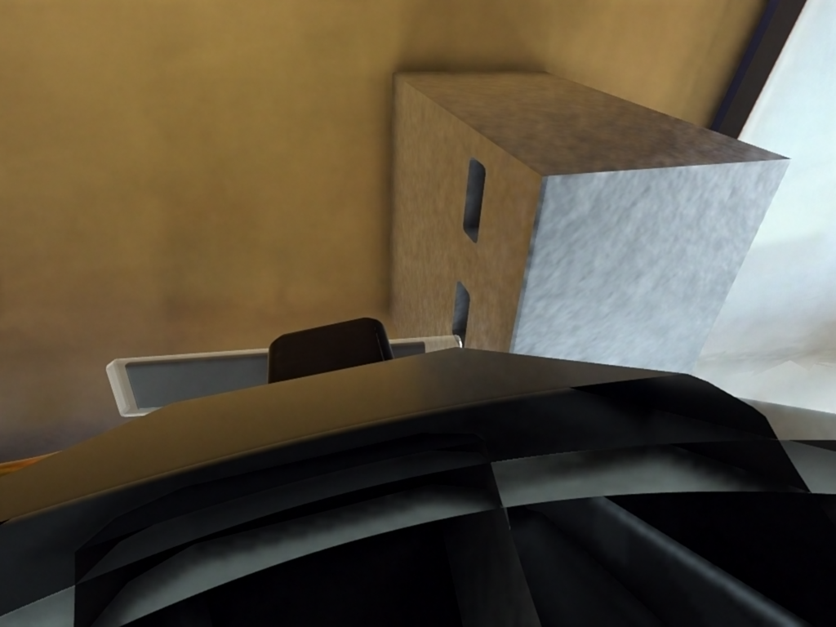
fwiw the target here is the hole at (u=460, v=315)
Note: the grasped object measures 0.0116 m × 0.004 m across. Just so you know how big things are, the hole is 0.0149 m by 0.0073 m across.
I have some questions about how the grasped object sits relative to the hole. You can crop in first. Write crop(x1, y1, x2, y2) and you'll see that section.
crop(360, 260, 620, 520)
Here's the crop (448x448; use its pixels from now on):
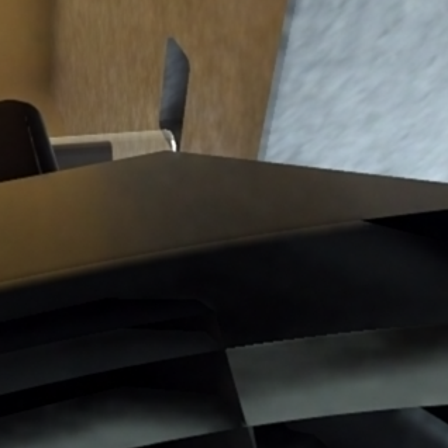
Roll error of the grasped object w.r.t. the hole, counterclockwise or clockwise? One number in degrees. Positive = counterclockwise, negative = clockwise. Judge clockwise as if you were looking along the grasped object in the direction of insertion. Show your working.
Across its leading end, its midline runs from (173, 133) to (177, 224)
Matched to the hole, that would run from (175, 140) to (176, 216)
So it's rolled about 16° counterclockwise
Answer: 16
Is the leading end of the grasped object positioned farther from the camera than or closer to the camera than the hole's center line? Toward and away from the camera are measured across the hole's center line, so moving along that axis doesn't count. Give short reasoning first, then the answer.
Leading end at (175, 179), hole at (173, 96)
Gap along the axis ≈ 4.0 mm
Pushed straight in, it lands at (207, 174)
Its miss has a component of 20.6 px closer to the camera
Scale that way ≈ 3.02 px/mm
Offset = 20.6 / 3.02 = 6.8 mm
Answer: Closer
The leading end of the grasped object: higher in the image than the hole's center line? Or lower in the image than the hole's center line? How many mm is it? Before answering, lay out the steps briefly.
Leading end at (175, 179), hole at (173, 96)
Gap along the axis ≈ 4.0 mm
Pushed straight in, it lands at (207, 174)
Its miss has a component of 82.0 px down in the image
Scale that way ≈ 8.3 px/mm
Offset = 82.0 / 8.3 = 9.9 mm
Answer: 9.9 mm lower
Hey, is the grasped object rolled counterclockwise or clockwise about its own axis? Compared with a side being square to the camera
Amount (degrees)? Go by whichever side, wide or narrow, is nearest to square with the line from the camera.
26 deg clockwise
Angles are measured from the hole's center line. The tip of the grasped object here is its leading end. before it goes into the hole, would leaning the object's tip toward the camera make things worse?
yes
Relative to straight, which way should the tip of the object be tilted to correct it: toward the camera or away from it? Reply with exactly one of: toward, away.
away
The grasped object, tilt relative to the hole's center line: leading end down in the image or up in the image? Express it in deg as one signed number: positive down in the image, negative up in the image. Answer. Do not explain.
5
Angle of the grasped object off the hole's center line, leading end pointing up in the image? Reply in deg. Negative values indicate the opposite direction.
-5
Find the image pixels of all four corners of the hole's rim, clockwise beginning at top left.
(168, 30), (190, 61), (178, 160), (158, 126)
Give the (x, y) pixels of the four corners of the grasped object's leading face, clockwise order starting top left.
(171, 126), (175, 140), (179, 232), (175, 216)
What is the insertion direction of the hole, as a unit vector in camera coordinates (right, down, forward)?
[0.95, -0.14, 0.27]
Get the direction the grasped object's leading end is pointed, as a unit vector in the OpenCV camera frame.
[1.00, -0.07, -0.01]
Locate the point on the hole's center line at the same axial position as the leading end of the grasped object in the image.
(143, 100)
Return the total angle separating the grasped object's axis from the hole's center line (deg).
17
